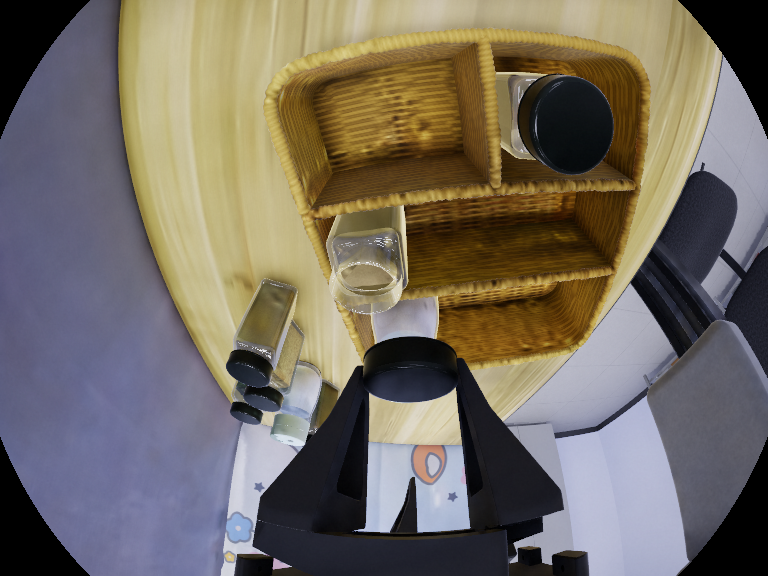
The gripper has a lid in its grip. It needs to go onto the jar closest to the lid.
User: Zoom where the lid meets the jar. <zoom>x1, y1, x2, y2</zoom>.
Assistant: <zoom>310, 210, 550, 450</zoom>
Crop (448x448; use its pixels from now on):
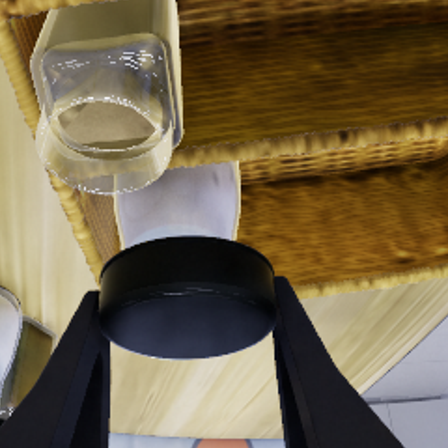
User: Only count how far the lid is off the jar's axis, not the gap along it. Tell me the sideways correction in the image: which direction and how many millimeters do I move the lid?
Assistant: Left, 23.3 mm
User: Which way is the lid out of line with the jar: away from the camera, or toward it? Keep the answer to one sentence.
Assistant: It is out of line away from the camera.
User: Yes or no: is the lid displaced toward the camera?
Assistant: No
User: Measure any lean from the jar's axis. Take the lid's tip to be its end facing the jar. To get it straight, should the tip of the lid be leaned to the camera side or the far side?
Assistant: Lean it 6° to the far side.
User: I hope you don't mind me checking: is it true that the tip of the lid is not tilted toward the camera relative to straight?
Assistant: No
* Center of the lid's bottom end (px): [187, 282]
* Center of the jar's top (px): [102, 149]
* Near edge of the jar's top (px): [101, 93]
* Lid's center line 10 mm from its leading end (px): [187, 318]
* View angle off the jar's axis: 42 degrees
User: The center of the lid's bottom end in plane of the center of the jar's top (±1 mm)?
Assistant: No
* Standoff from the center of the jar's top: 32.3 mm
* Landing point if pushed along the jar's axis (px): [184, 189]
